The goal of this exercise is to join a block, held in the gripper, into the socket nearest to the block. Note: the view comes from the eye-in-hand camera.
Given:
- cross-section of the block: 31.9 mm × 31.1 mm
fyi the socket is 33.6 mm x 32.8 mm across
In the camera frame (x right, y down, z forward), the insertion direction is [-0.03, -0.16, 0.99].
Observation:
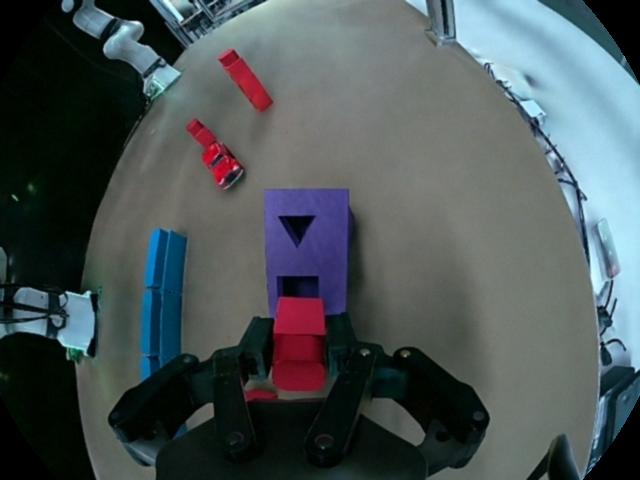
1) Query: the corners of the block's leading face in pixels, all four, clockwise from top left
x=279, y=296, x=323, y=298, x=320, y=331, x=280, y=330
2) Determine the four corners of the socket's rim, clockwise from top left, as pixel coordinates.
x=276, y=276, x=319, y=276, x=319, y=315, x=278, y=315
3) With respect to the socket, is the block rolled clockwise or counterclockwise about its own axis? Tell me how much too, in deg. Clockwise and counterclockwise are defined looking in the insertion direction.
Clockwise, 3°
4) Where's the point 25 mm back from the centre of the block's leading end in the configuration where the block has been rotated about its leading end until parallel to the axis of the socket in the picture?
x=298, y=332
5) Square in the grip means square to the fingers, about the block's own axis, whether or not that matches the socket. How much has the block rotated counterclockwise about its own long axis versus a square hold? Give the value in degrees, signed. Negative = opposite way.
-7
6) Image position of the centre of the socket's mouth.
x=298, y=296
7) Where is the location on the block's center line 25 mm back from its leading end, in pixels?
x=299, y=337
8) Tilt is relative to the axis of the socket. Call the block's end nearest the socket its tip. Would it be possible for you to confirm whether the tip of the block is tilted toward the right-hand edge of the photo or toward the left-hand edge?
It is tilted toward the left-hand edge.
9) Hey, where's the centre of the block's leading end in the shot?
x=300, y=315
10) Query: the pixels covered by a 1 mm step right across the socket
1.3
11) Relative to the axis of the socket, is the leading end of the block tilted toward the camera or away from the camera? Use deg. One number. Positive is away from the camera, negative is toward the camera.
-11
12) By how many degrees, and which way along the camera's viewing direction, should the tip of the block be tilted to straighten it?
11° away from the camera
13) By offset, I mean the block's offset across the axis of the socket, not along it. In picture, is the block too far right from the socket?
Yes
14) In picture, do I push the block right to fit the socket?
No
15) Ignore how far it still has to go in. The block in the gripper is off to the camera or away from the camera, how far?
Away from the camera, 8.8 mm.
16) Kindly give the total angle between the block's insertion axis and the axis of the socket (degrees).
11°
